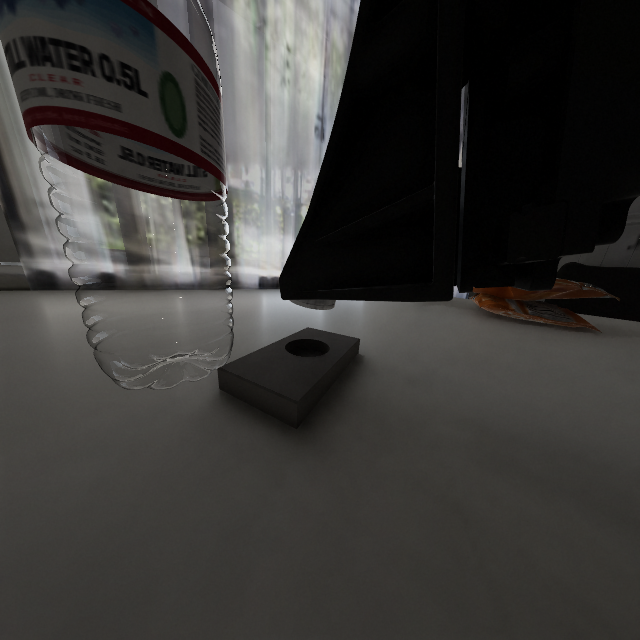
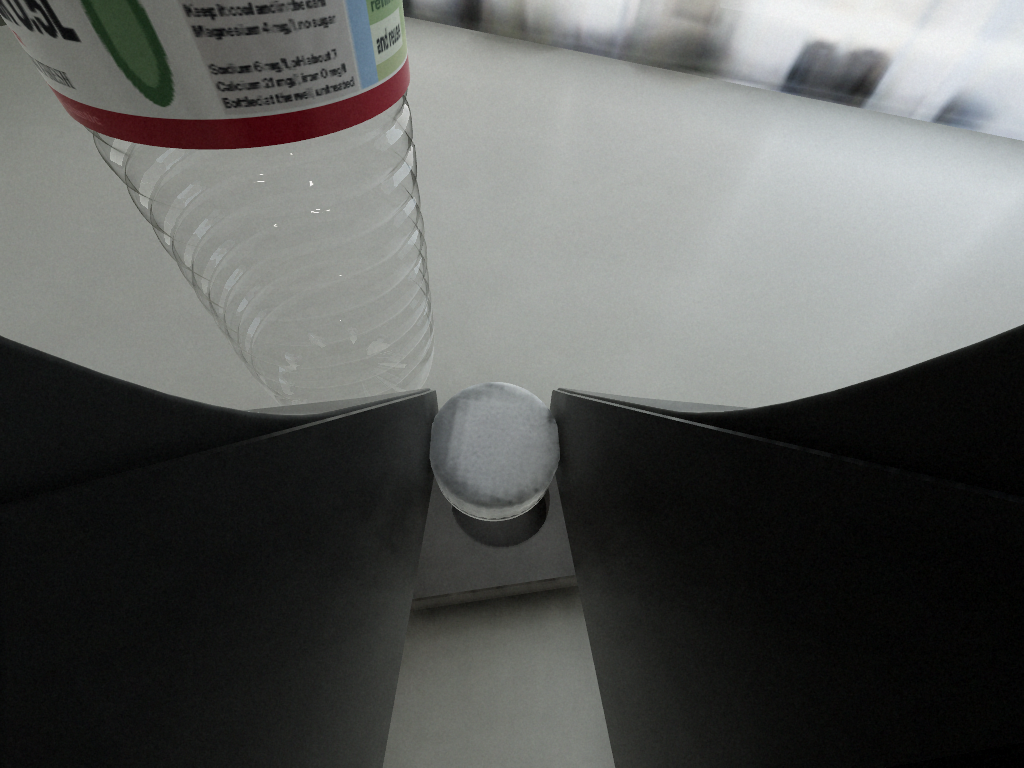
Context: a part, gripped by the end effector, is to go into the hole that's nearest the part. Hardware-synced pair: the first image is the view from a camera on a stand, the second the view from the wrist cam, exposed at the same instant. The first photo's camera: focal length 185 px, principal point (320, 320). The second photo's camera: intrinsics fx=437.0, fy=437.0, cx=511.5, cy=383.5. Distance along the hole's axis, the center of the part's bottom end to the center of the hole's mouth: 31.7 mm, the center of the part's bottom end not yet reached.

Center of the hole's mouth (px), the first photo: (307, 346)
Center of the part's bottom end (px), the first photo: (311, 301)
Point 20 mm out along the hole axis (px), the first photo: (308, 318)
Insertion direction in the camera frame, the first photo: [-0.06, 0.96, 0.26]
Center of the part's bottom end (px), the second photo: (494, 459)
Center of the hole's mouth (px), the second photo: (500, 496)
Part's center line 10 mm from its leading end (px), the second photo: (494, 446)
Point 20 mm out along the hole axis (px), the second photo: (503, 467)
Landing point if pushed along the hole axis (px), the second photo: (491, 508)
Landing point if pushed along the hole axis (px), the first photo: (309, 349)
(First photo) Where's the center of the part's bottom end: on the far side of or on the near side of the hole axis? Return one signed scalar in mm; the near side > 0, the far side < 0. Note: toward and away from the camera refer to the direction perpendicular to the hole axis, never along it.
4.4
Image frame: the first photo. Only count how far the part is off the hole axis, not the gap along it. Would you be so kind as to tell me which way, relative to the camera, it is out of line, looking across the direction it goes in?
Toward the camera
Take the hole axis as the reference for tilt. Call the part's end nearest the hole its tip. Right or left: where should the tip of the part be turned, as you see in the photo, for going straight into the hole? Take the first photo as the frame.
right
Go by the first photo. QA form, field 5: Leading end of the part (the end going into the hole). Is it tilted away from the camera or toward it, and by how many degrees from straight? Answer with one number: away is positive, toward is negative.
7°
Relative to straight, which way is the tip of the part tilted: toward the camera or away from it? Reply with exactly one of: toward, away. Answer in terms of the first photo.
away
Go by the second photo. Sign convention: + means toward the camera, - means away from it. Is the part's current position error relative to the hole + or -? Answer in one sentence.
The error is +.
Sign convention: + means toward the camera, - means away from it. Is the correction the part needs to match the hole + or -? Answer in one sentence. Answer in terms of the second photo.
The correction is -.
